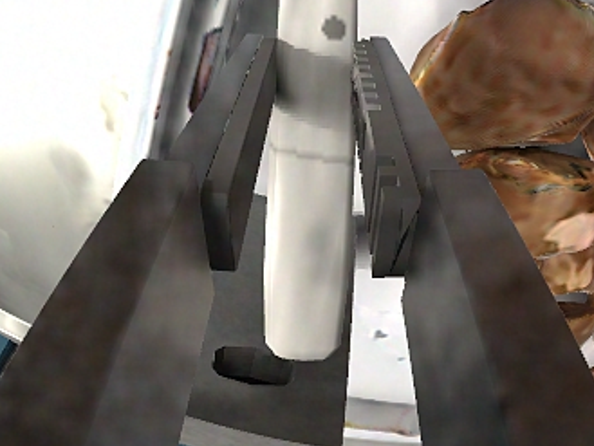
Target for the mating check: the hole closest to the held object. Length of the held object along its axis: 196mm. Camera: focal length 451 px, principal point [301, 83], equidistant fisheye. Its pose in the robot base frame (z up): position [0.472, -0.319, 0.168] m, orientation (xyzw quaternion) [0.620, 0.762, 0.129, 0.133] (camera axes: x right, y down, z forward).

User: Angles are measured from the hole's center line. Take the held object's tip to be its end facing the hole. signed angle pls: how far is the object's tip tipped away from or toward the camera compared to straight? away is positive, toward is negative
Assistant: -13.9°
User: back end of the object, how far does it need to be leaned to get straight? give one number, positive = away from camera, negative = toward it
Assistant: -13.9°
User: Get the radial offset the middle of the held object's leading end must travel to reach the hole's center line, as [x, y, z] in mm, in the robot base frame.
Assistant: [0.0, -11.7, 0.2]
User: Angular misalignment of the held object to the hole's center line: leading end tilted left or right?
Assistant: right
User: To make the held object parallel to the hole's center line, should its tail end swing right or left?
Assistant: right
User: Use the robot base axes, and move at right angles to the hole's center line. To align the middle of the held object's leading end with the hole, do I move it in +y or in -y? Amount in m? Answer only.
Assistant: -y, 0.0117 m
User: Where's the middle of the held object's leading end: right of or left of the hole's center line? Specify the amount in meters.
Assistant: right, 0.0115 m
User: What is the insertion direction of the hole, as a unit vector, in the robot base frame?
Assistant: [1.00, 0.00, 0.00]
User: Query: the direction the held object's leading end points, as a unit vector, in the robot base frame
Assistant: [0.95, 0.15, 0.26]
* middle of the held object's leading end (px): [301, 356]
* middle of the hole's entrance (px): [254, 365]
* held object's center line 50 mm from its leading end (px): [312, 183]
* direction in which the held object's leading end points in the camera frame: [-0.05, 0.99, 0.10]
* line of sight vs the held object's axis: 49.4°
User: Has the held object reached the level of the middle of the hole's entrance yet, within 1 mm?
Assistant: no
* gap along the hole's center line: 0.0086 m
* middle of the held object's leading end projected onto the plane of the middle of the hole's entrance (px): [295, 371]
